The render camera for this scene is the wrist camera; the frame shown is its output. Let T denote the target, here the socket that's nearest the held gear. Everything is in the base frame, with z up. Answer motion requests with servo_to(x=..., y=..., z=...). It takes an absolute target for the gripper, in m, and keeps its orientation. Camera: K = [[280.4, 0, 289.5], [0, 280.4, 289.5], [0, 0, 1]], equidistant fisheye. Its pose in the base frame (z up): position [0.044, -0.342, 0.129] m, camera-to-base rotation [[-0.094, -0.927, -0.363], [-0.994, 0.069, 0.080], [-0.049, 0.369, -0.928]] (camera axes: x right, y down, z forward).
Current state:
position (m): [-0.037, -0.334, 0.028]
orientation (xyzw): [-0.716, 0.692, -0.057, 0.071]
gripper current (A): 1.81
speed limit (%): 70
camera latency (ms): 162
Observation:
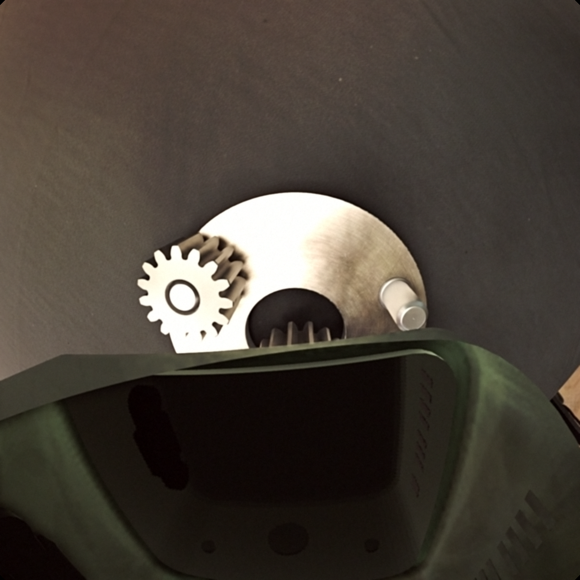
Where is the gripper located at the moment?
[-0.037, -0.334, 0.028]
